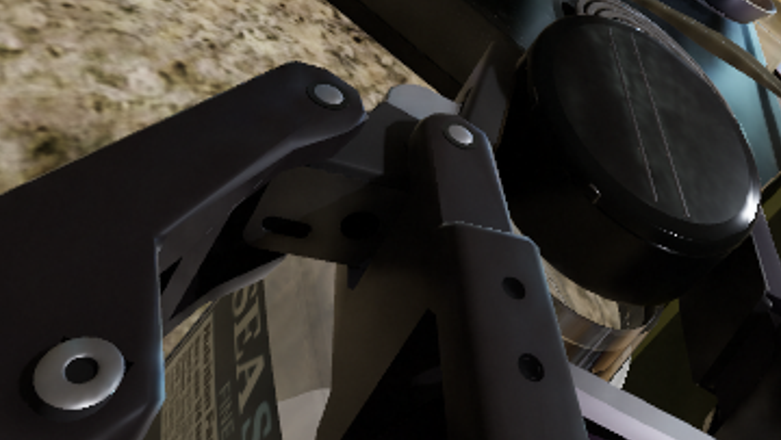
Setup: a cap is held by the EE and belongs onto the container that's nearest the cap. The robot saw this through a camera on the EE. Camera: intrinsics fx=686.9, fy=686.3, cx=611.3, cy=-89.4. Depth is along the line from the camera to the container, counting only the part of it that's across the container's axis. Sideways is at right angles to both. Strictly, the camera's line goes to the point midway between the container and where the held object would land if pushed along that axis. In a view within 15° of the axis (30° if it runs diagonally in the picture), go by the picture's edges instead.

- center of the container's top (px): (577, 222)
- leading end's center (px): (598, 173)
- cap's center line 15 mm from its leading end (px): (640, 127)
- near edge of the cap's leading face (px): (529, 247)
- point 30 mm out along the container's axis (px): (668, 120)
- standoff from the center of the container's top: 11.6 mm

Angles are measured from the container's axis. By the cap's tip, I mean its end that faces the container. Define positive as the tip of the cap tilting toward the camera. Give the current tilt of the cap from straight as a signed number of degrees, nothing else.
-11.5

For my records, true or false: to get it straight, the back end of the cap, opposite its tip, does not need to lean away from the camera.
False
